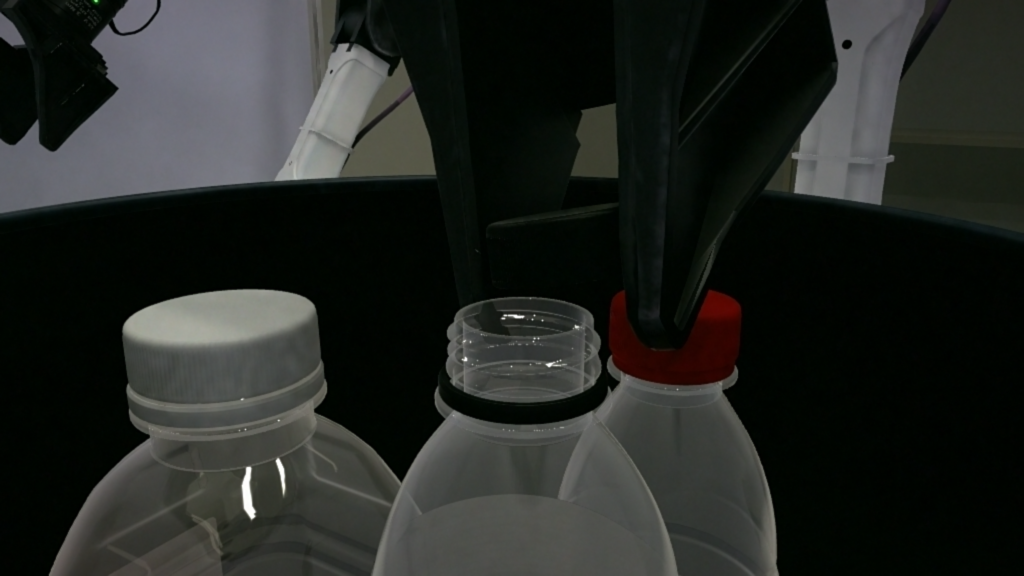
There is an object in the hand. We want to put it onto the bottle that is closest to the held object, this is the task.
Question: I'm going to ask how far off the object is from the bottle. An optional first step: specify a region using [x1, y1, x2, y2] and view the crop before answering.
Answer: [300, 140, 710, 550]
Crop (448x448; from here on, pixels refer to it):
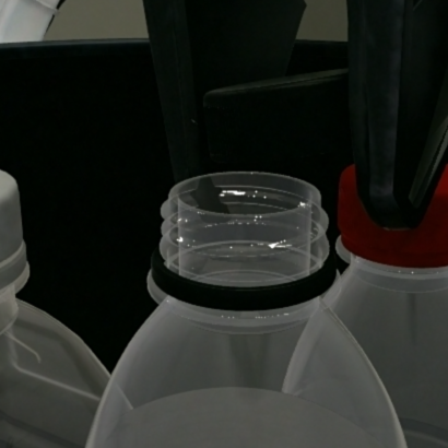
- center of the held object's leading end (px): [297, 145]
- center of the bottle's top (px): [244, 191]
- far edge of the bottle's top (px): [247, 170]
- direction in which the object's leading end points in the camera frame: [0.15, 0.98, 0.13]
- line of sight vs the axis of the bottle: 72 degrees
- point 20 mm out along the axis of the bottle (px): [245, 69]
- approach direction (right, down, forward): [0.00, 0.96, 0.27]
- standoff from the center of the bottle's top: 5.2 mm
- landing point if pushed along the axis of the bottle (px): [296, 174]
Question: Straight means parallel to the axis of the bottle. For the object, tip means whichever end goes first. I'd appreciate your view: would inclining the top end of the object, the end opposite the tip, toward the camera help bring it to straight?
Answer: Yes
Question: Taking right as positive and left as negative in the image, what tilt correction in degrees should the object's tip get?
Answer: -9°
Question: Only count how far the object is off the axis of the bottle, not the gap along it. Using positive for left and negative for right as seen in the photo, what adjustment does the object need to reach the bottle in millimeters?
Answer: +8.7 mm
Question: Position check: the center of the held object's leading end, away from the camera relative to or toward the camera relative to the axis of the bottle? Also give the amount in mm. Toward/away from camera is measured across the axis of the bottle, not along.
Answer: 10.4 mm away
